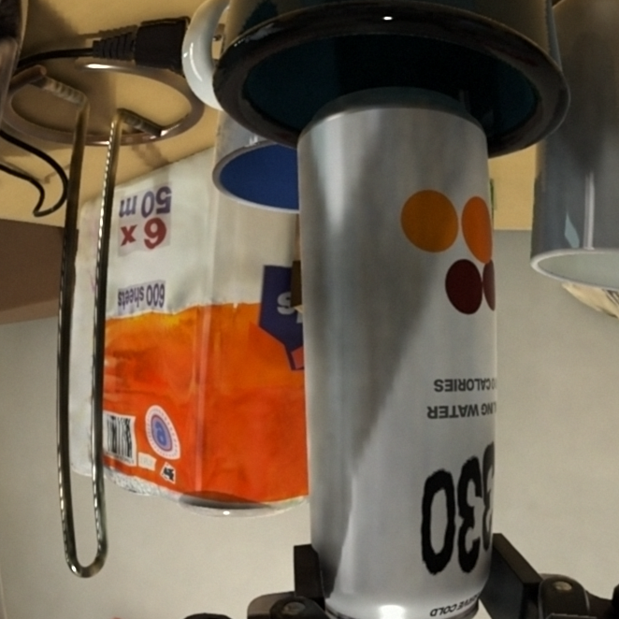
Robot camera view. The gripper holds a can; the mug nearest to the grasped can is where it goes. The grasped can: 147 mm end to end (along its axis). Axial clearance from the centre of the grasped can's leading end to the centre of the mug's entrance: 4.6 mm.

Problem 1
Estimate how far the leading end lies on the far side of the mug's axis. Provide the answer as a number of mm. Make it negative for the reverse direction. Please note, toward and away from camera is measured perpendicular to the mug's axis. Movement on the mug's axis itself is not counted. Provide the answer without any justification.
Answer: -0.3

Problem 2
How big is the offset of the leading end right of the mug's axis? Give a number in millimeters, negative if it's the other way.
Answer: 0.7

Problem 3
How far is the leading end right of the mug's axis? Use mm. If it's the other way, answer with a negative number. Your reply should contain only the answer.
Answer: 0.7

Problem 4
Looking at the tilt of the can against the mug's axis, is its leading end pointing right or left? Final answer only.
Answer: left

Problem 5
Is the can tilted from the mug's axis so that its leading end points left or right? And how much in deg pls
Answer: 6 deg left

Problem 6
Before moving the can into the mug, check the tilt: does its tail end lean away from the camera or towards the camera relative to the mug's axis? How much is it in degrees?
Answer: 0 deg

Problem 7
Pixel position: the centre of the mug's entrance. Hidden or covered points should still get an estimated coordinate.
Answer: x=388, y=107

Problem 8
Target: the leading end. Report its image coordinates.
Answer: x=390, y=119

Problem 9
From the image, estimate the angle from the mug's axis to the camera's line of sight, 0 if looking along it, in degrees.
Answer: 64

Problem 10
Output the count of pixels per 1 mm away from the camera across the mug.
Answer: 1.4

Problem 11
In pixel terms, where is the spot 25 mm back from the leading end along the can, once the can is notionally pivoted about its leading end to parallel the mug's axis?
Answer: x=387, y=196

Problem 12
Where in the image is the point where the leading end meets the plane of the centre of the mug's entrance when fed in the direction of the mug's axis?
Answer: x=390, y=106

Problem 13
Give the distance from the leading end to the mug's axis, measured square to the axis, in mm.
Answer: 0.7
